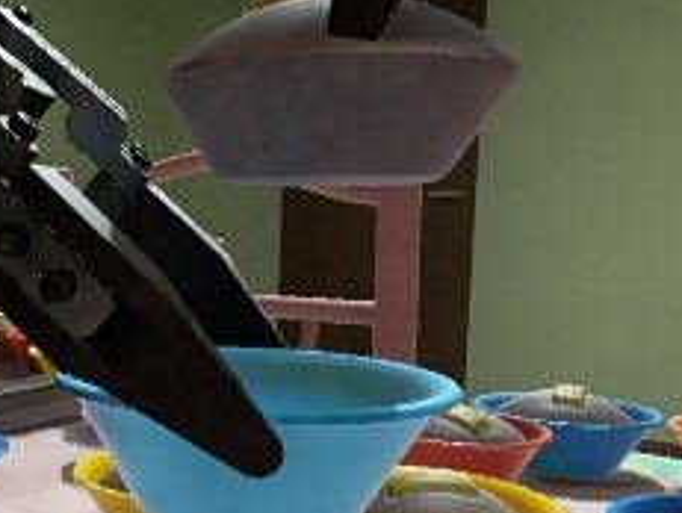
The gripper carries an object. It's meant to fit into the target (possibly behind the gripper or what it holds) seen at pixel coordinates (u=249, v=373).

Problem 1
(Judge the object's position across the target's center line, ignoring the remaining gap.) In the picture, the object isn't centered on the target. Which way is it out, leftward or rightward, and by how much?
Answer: Rightward, 13 mm
